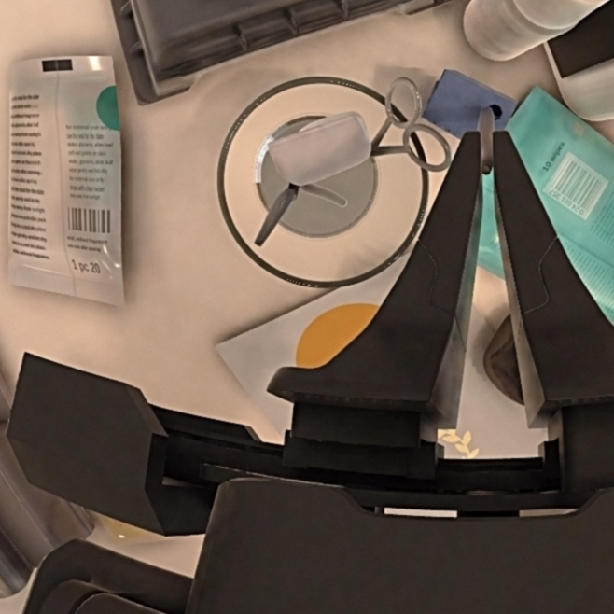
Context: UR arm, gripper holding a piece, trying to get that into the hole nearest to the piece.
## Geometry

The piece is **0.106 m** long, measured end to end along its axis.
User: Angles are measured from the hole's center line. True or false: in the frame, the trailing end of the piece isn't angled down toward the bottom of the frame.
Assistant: False
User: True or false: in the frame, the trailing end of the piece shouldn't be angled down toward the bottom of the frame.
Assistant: True
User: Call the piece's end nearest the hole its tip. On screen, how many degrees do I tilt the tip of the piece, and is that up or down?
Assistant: 4°, down
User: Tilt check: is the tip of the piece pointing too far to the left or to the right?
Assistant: left
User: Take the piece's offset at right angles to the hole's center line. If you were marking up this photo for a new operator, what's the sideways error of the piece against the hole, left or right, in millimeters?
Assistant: Left, 2.9 mm
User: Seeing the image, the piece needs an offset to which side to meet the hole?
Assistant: The right
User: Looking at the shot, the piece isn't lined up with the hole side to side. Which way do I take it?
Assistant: Right
